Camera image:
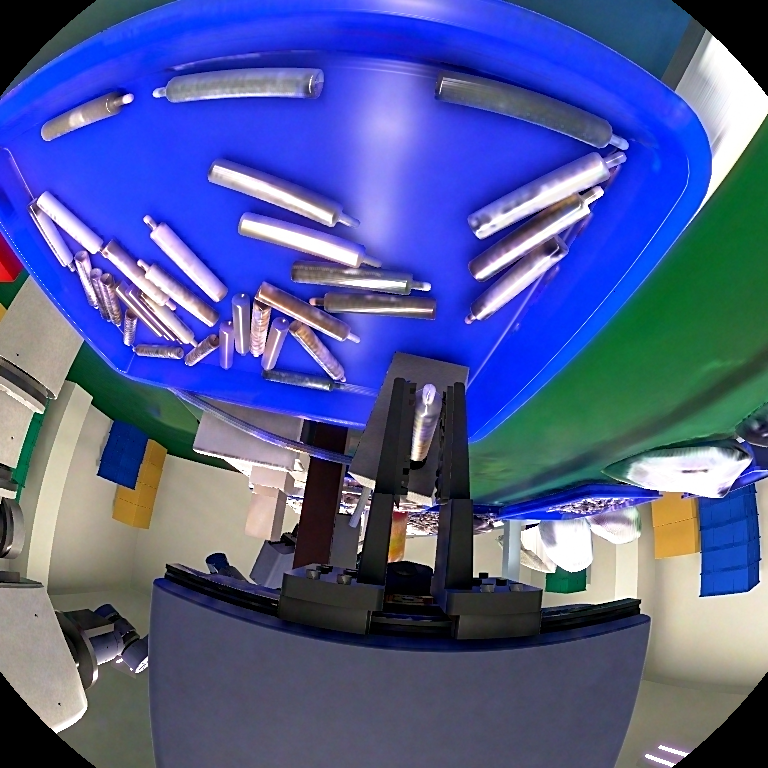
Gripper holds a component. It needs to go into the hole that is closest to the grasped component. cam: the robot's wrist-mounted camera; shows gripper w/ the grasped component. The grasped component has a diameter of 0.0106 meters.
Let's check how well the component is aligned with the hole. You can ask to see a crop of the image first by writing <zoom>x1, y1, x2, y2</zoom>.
<zoom>380, 400, 480, 500</zoom>
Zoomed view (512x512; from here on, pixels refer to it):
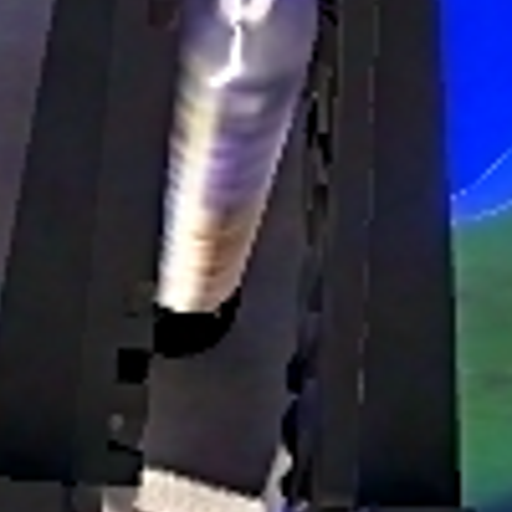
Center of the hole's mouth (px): (177,297)
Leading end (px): (188,260)
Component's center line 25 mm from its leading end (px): (207,169)
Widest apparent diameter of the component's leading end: 113 px
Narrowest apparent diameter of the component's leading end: 105 px
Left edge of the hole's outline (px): (117,311)
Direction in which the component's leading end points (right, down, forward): [0.03, 0.48, 0.87]
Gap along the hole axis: 14.2 mm
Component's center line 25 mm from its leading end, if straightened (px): (169,170)
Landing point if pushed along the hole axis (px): (197,300)

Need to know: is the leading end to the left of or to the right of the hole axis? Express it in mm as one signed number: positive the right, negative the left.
1.9

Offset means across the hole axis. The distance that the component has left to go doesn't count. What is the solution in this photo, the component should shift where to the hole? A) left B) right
A

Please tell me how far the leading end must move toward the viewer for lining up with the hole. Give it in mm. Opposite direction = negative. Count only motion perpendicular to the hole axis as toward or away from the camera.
-0.8

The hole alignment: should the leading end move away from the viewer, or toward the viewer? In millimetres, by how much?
0.8 mm away

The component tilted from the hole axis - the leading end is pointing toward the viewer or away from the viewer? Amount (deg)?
1° away

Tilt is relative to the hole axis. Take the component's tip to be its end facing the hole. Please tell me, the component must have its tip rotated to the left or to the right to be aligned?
To the right.

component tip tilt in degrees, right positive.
-7
